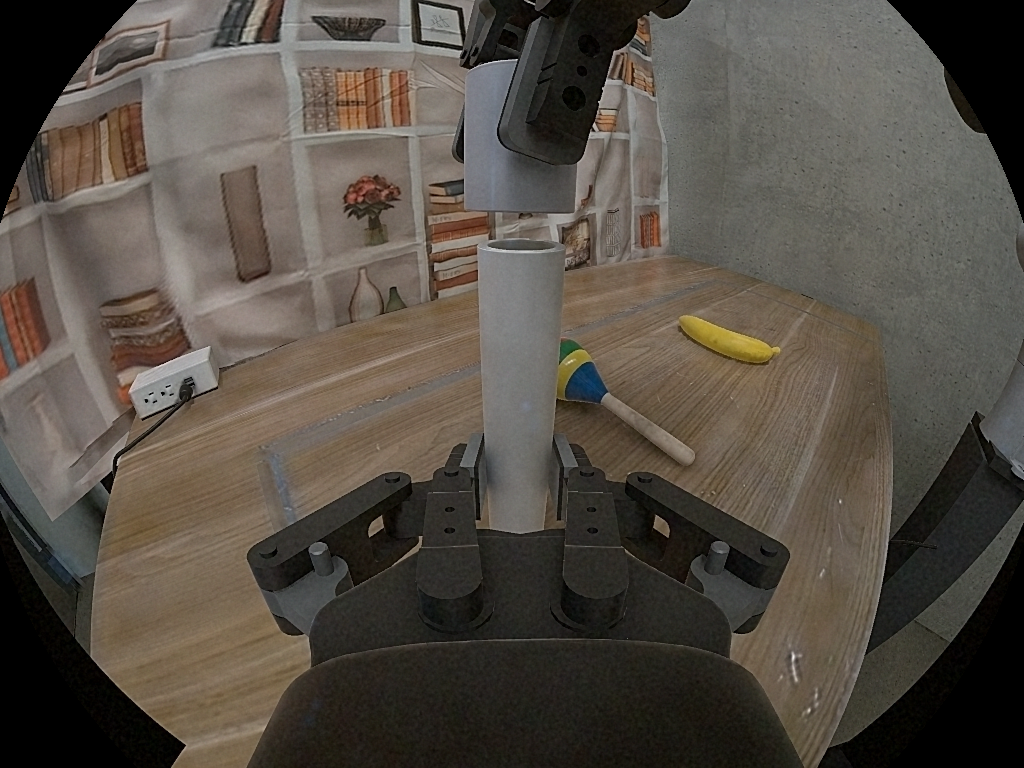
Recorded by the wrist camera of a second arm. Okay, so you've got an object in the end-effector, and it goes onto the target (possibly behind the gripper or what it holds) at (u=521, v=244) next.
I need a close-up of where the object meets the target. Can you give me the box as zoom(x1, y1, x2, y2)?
zoom(420, 100, 590, 270)
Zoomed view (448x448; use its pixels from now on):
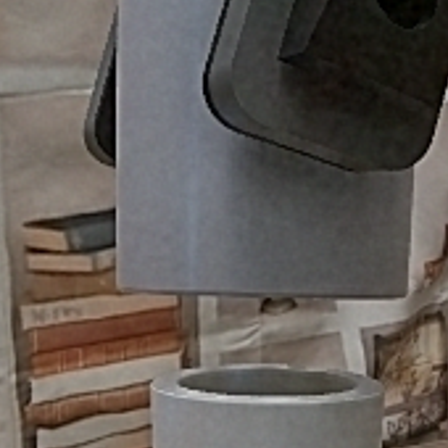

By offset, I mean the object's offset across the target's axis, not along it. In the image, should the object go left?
No

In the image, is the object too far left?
Yes

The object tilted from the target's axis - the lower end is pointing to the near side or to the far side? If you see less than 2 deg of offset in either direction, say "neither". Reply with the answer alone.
neither

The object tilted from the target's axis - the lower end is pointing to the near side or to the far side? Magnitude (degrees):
1 deg to the near side

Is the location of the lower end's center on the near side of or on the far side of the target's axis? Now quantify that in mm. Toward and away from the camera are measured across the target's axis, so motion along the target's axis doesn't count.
4.7 mm to the far side

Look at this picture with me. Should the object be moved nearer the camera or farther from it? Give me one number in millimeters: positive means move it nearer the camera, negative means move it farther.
+4.7 mm

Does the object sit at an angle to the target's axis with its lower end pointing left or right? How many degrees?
1 deg left
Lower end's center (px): (262, 290)
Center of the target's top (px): (267, 379)
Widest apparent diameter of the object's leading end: 291 px
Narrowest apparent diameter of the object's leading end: 14 px
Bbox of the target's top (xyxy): [150, 363, 383, 400]
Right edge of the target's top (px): (384, 382)
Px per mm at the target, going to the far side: 1.4
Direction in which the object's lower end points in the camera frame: [-0.02, 0.87, 0.50]

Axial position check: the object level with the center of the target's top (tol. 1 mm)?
No
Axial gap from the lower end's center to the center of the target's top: 10.2 mm
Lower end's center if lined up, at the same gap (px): (267, 293)
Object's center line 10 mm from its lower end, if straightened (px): (262, 207)
